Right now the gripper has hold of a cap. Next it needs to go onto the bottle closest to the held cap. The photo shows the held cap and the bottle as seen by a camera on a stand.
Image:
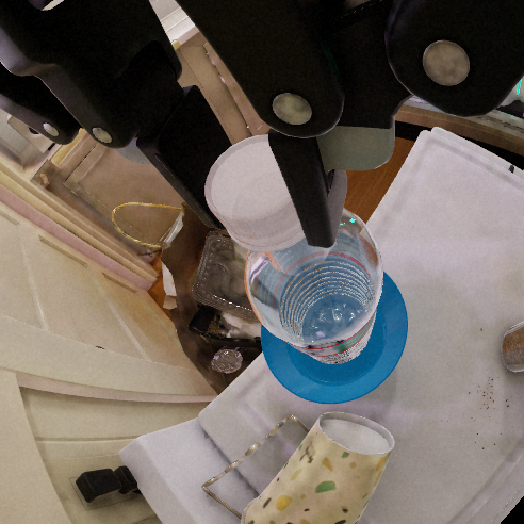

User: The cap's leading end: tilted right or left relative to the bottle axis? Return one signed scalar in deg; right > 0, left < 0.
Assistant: 1
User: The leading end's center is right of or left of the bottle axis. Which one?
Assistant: left
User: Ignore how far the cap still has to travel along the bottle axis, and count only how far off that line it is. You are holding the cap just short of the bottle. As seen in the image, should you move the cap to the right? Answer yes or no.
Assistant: Yes
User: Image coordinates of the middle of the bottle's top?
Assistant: (288,215)
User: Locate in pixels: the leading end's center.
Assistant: (271,205)
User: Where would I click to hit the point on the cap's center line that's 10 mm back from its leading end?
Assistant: (259,184)
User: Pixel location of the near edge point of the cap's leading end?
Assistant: (290,247)
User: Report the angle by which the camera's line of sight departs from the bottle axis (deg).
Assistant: 35
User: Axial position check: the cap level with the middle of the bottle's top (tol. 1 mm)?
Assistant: no
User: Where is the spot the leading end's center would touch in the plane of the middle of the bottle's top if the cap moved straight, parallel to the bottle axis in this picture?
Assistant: (278,218)
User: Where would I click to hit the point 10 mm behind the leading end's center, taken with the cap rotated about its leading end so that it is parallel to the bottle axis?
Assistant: (259,183)
